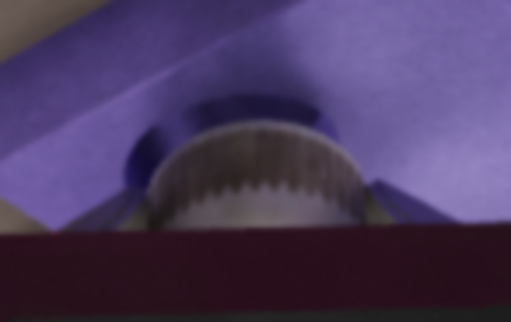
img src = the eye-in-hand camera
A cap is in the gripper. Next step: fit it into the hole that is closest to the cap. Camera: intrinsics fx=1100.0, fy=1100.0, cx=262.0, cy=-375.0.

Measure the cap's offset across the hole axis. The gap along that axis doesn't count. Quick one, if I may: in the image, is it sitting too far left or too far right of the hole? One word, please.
right
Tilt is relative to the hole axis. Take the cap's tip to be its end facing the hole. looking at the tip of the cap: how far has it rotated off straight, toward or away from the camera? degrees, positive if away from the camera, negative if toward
+9.7°
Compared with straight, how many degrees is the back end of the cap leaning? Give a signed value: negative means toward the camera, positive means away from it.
-9.7°
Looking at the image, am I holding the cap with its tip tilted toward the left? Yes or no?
No
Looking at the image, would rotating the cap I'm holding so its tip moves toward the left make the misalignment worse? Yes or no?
No
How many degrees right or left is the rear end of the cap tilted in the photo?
5.6° left.
